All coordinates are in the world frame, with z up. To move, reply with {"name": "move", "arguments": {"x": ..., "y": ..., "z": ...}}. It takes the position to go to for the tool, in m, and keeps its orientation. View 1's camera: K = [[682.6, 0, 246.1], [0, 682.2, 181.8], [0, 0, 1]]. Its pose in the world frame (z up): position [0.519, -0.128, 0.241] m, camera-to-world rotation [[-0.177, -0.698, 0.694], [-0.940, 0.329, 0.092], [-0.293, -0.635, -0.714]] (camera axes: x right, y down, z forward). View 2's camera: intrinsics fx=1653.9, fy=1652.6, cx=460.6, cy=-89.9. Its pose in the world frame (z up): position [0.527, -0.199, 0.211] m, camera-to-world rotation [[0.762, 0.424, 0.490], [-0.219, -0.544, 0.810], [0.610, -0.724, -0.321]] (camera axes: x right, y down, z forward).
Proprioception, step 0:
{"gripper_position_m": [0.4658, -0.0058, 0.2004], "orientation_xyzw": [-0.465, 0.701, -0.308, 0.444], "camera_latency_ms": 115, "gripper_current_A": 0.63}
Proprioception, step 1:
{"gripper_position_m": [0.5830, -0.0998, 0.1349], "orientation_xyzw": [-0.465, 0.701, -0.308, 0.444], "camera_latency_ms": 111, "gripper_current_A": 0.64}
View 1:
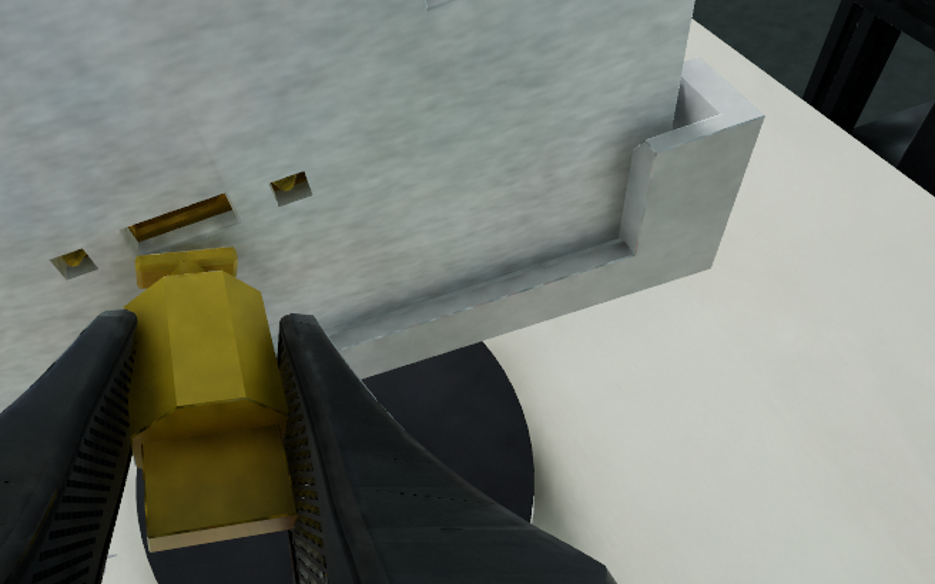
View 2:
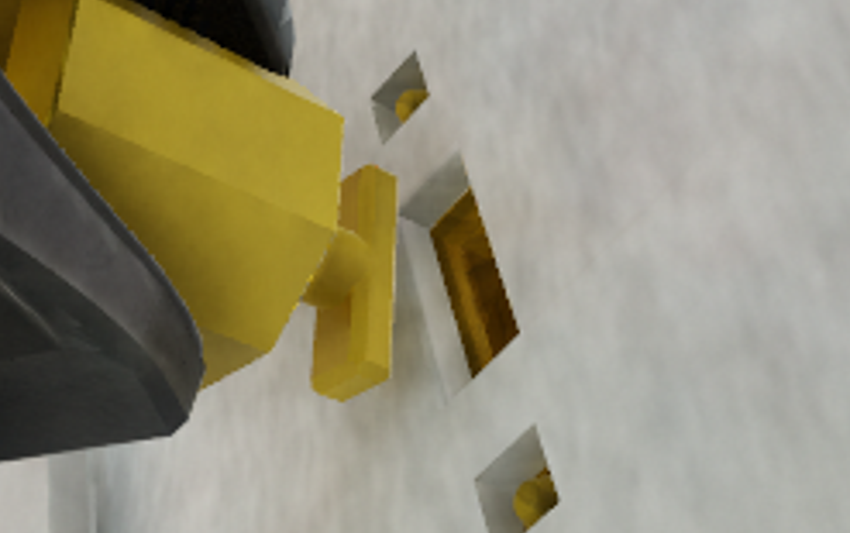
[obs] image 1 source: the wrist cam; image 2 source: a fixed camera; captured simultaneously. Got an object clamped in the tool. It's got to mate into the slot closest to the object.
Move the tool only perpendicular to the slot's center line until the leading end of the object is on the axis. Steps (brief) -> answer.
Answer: Now at [0.5830, -0.0998, 0.1349]
Move by [0.0002, -0.0017, 0.0060]
x: 0.5830 + 0.0002 = 0.5832
y: -0.0998 - 0.0017 = -0.1015
z: 0.1349 + 0.0060 = 0.1409
=> {"name": "move", "arguments": {"x": 0.5832, "y": -0.1015, "z": 0.1409}}
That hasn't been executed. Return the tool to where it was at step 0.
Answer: {"name": "move", "arguments": {"x": 0.4658, "y": -0.0058, "z": 0.2004}}
